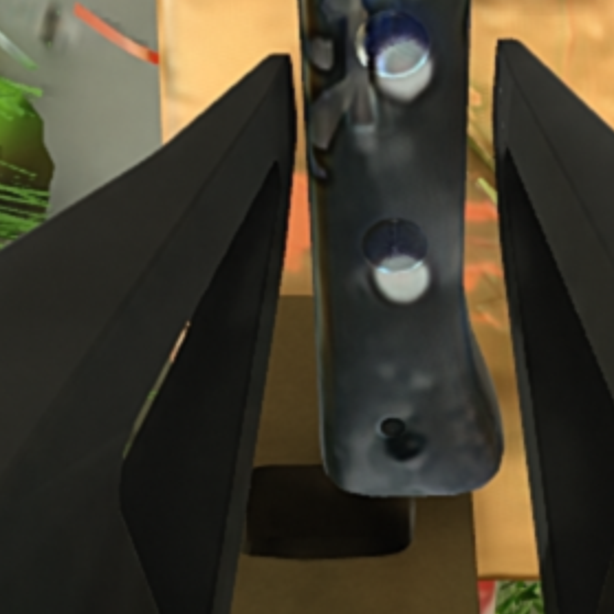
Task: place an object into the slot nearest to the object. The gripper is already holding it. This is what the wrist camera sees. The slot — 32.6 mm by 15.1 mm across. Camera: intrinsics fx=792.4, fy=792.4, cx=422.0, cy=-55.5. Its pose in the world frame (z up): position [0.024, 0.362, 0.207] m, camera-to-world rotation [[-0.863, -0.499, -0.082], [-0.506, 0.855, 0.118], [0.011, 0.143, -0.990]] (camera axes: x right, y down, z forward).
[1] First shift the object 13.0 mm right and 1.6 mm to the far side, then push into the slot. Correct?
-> Not yet. That move goes the wrong way. Tilt the object's tail end 4° left and 12° to the near side, pivoting on its leading end. Shift the object 13.0 mm left and 1.6 mm to the far side. Then guide it straight in.
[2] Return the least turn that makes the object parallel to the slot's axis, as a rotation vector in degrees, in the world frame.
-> [-11, -5, 3]
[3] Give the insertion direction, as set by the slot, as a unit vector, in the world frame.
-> [-0.43, 0.81, -0.39]
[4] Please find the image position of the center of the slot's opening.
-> [324, 510]
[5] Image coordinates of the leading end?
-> [399, 474]
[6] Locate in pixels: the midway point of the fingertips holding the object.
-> [393, 83]
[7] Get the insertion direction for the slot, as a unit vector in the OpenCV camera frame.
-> [-0.05, 0.85, 0.52]
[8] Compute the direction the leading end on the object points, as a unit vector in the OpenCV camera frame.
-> [-0.10, 0.94, 0.33]
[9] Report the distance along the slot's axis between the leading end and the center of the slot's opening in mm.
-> 15.1 mm
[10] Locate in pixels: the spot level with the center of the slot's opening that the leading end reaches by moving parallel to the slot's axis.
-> [397, 517]
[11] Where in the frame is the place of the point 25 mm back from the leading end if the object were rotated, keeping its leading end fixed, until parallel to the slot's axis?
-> [404, 392]
